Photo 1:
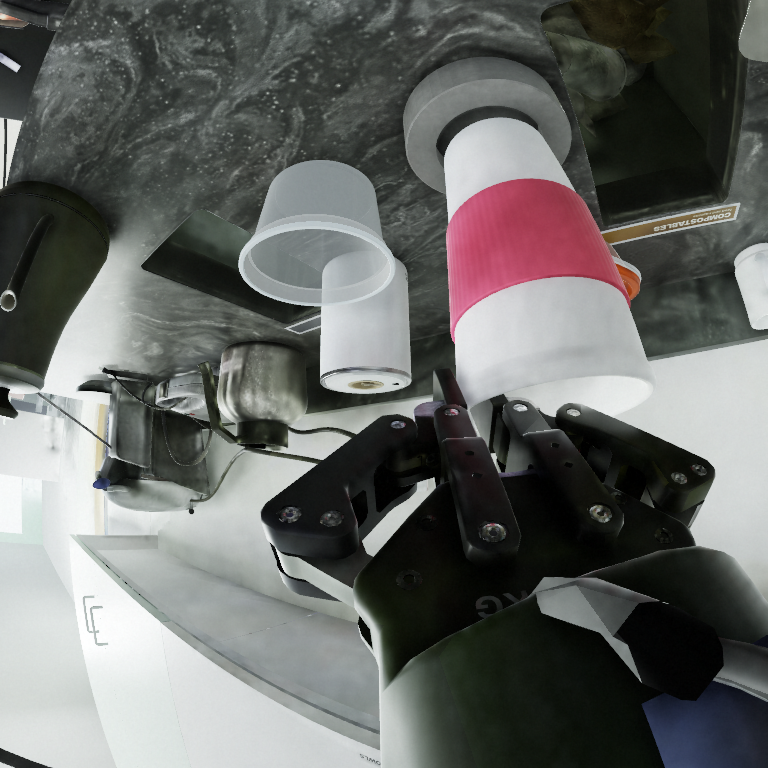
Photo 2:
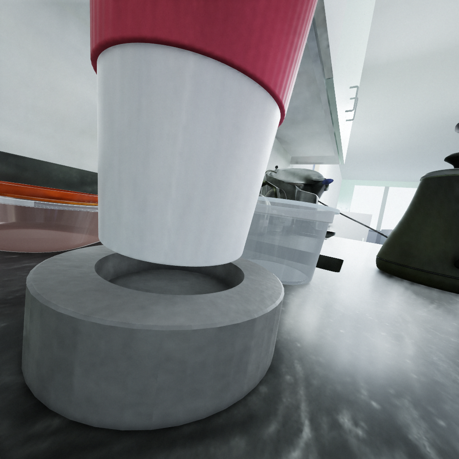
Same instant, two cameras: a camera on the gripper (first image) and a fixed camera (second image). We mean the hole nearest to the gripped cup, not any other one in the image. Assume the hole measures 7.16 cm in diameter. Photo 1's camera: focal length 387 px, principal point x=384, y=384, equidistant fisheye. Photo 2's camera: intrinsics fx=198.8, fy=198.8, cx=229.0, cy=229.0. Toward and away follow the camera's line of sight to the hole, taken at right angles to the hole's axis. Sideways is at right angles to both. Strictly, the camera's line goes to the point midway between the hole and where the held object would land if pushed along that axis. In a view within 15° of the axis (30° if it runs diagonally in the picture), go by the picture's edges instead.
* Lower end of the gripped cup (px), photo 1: x=496, y=160
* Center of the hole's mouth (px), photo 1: x=490, y=148
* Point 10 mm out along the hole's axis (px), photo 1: x=493, y=158
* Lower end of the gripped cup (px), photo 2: x=177, y=240
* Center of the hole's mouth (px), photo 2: x=176, y=264
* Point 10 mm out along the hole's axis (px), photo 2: x=179, y=246
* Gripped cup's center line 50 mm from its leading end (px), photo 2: x=192, y=138
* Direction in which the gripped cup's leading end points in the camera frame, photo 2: [-0.18, 0.97, 0.17]
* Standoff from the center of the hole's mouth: 12.9 mm
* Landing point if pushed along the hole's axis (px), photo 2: x=174, y=265
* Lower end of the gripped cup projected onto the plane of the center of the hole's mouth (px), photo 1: x=493, y=147
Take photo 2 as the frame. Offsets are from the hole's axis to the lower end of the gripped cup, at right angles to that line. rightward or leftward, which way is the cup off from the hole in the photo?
leftward
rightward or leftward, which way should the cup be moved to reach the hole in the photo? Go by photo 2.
rightward
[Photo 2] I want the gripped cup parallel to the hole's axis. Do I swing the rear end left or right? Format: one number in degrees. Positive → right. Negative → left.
-1
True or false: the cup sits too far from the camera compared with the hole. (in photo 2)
False
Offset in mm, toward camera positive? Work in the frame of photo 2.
1.3 mm
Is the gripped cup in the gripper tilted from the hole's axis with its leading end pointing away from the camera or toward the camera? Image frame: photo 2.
Away
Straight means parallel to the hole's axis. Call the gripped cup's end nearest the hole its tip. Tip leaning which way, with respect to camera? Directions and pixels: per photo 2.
Away from the camera.
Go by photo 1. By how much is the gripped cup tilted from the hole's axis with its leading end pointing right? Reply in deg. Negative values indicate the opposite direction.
-2
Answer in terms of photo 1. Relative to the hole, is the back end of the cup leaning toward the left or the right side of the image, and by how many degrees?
Toward the right side, 2 degrees
